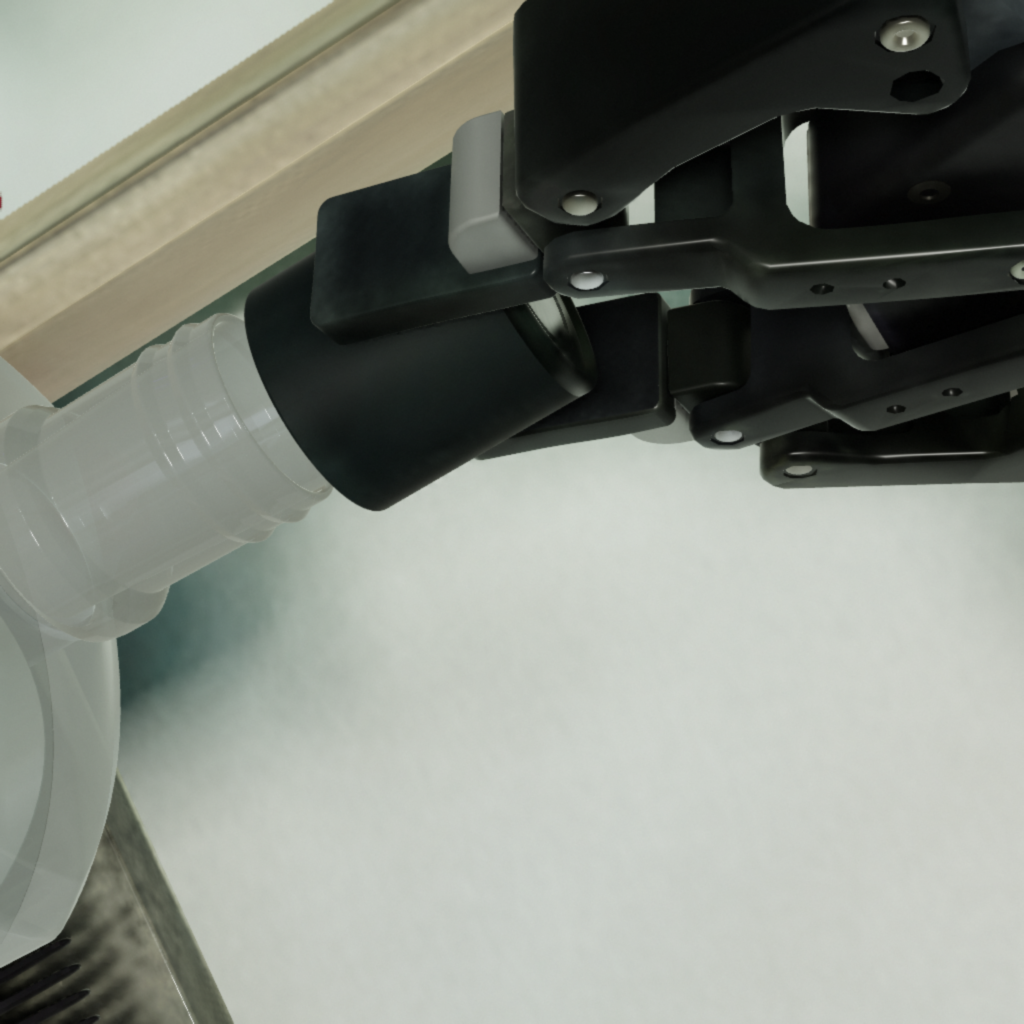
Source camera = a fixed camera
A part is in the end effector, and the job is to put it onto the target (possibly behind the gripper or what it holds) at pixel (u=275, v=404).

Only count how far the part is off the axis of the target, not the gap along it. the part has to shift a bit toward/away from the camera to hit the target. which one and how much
toward, 1.9 mm
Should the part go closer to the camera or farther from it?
Closer
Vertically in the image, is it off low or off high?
Low
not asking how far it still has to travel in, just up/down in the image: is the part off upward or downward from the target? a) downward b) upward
a
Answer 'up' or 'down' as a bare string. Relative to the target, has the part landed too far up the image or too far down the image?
down
